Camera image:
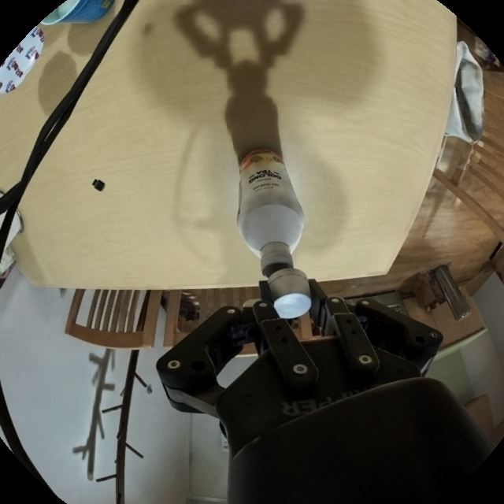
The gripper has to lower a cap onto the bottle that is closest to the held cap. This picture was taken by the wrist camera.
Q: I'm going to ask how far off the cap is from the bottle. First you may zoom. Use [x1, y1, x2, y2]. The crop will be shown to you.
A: [240, 240, 340, 340]
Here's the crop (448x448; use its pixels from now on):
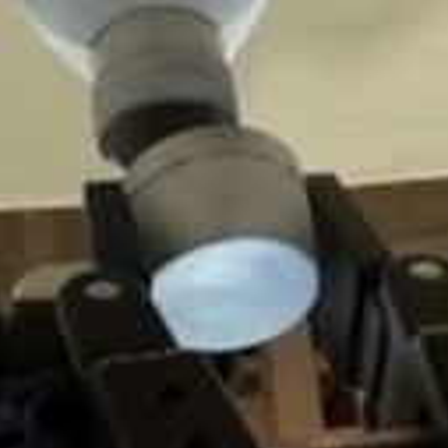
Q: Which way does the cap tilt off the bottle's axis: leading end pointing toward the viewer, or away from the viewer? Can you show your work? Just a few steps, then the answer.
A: Leading end at (210, 194)
20 mm back along its center line: (227, 283)
If it were straight, that would be at (225, 294)
The difference has a component of 8.7 px toward the viewer
At about 3.06 px/mm, that's 8.7 / 3.06 = 2.8 mm
Its tail end leans asin(2.8 / 20) = 8° that way, so its leading end points away from the viewer
So: away
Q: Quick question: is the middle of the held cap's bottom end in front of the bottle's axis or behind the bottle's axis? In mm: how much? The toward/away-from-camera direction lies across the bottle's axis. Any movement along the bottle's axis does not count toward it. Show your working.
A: Leading end at (210, 194), bottle at (168, 141)
Gap along the axis ≈ 10.7 mm
Pushed straight on, it lands at (202, 147)
Its miss has a component of 10.9 px away from the viewer
Scale that way ≈ 3.46 px/mm
Offset = 10.9 / 3.46 = 3.2 mm
So: behind, 3.2 mm
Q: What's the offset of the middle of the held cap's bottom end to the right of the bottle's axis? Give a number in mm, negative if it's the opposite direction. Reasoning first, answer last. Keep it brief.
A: Leading end at (210, 194), bottle at (168, 141)
Gap along the axis ≈ 10.7 mm
Pushed straight on, it lands at (202, 147)
Its miss has a component of 32.8 px to the right
Scale that way ≈ 5.57 px/mm
Offset = 32.8 / 5.57 = 5.9 mm
So: 5.9
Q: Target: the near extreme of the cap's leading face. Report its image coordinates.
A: (201, 125)
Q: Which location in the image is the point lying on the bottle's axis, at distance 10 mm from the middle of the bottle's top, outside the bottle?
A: (174, 186)
